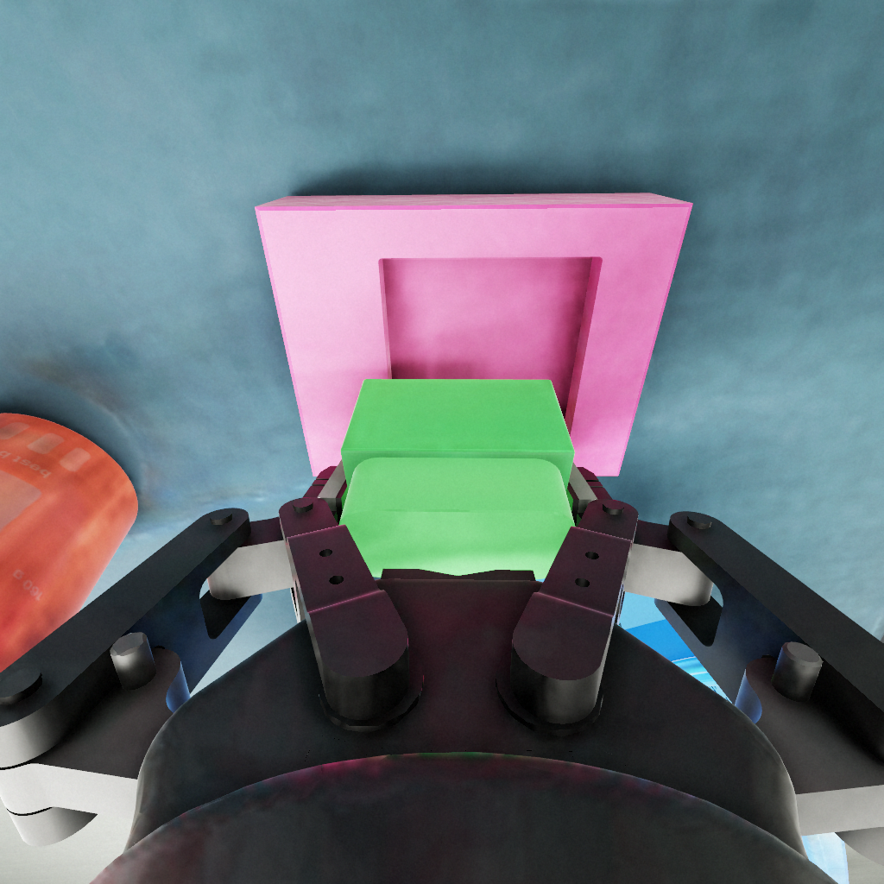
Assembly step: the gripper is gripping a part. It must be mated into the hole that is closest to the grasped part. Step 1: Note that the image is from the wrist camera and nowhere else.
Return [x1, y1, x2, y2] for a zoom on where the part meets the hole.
[230, 200, 680, 650]
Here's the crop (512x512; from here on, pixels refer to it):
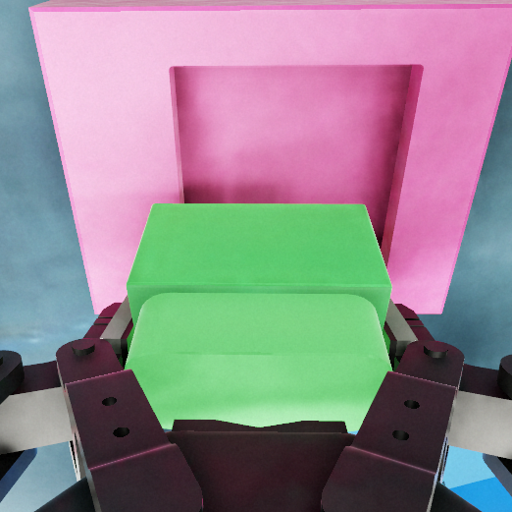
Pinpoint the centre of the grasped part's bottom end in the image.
(257, 286)
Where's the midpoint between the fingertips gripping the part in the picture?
(256, 317)
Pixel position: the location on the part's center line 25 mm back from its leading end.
(257, 341)
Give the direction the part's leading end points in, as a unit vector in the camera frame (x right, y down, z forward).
[0.03, -0.61, 0.79]
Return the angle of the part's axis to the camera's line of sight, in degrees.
39 deg
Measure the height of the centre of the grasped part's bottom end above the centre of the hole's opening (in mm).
7.2 mm
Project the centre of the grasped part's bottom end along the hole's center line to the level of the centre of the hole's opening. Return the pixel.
(256, 274)
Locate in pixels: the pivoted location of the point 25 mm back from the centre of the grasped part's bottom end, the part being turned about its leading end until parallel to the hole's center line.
(259, 337)
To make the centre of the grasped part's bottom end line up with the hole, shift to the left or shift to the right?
right
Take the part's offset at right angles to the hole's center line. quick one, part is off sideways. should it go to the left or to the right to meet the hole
to the right
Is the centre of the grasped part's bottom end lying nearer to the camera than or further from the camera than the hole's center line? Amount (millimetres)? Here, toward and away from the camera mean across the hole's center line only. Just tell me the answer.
further, 31.7 mm
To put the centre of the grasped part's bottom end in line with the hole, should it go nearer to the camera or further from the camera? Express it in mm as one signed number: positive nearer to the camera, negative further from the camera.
31.7
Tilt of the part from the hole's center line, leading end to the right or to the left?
right
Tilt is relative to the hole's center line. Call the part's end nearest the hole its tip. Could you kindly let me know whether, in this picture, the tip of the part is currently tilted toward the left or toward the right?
The tip is tilted toward the right.
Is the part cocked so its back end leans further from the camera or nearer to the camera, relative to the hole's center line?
further
